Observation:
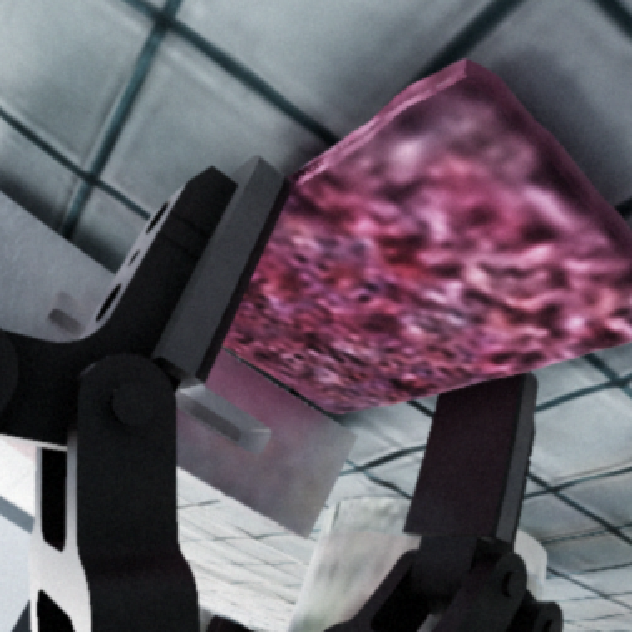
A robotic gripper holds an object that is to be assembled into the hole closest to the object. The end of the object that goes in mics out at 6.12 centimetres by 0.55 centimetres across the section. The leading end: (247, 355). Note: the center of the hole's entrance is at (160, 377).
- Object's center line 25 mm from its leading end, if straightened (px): (290, 339)

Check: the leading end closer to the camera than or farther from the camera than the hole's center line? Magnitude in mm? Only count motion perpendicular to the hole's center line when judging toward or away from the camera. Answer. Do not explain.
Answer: 21 mm farther

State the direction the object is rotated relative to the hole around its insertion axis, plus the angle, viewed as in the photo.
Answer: counterclockwise, 4°
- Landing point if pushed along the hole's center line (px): (240, 357)

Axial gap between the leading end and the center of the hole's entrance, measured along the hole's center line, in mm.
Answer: Can't tell exactly from nearly end-on: about 3 to 18 mm. A look from the side would help.
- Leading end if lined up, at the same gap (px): (164, 375)
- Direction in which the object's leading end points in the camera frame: [-0.55, 0.35, 0.76]

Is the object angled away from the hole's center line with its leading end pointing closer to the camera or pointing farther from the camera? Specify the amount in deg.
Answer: 12 deg closer

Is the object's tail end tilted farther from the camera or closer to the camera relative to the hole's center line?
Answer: Farther
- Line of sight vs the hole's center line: 14 deg
